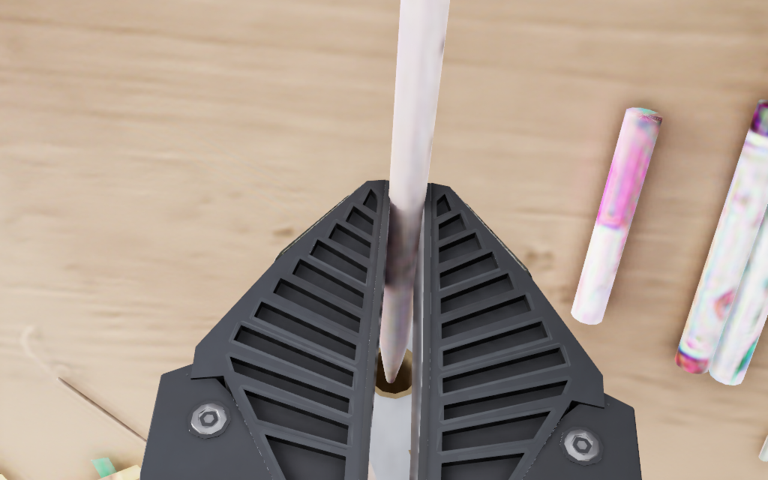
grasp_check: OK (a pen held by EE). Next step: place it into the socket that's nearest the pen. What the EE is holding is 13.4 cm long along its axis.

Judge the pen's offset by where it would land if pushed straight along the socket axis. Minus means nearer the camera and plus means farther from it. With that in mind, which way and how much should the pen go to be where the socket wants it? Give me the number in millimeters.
+2.4 mm
